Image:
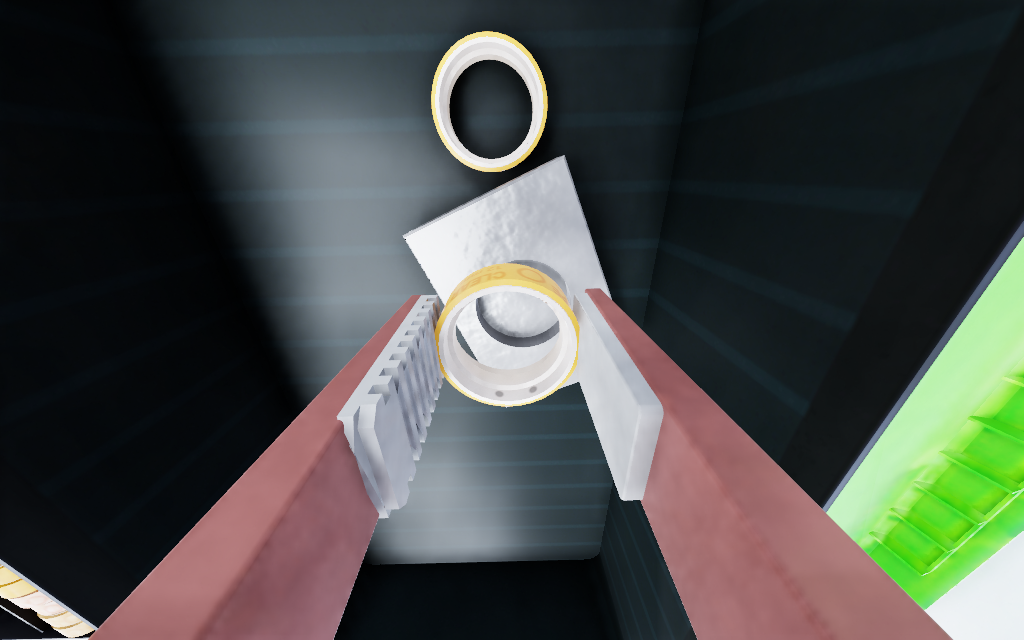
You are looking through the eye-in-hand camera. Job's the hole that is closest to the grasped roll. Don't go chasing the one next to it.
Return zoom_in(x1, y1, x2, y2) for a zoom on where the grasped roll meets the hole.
zoom_in(330, 170, 590, 430)
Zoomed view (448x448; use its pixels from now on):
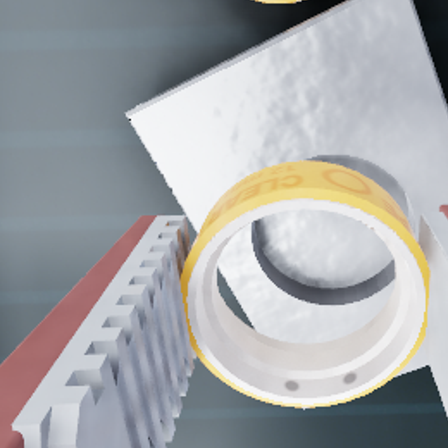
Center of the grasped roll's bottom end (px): (306, 266)
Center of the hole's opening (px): (332, 235)
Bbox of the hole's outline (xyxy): [250, 154, 414, 305]
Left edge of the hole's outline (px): (251, 240)
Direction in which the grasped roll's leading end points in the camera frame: [-0.02, -0.44, 0.90]
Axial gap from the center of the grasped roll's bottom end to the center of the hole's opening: 0.0307 m
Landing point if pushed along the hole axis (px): (306, 200)
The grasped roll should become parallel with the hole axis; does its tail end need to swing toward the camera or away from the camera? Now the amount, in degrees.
Toward, 0.1°
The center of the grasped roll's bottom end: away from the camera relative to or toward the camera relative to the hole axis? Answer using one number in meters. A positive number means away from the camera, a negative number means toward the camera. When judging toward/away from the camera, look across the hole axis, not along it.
-0.0085
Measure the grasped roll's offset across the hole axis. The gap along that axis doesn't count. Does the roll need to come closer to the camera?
No.
